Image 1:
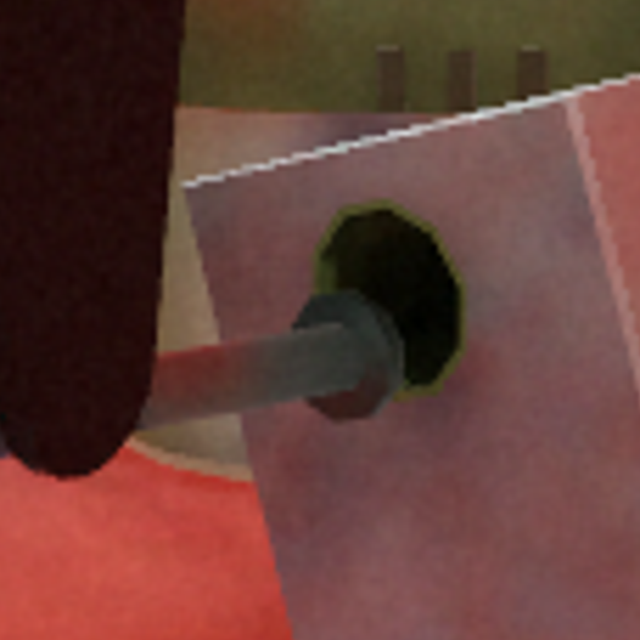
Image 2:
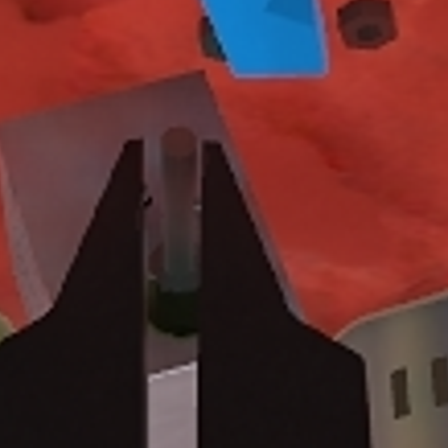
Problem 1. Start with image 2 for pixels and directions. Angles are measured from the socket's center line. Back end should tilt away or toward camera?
away

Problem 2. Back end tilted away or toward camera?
toward

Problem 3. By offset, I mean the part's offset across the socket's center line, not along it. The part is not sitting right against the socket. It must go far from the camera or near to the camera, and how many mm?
Near to the camera, by 2 mm.

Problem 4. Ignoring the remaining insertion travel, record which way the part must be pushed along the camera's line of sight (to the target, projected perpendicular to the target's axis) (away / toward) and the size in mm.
Toward, 2 mm

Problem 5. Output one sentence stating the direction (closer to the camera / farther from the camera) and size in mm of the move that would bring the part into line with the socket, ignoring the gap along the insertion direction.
Move it 2 mm closer to the camera.
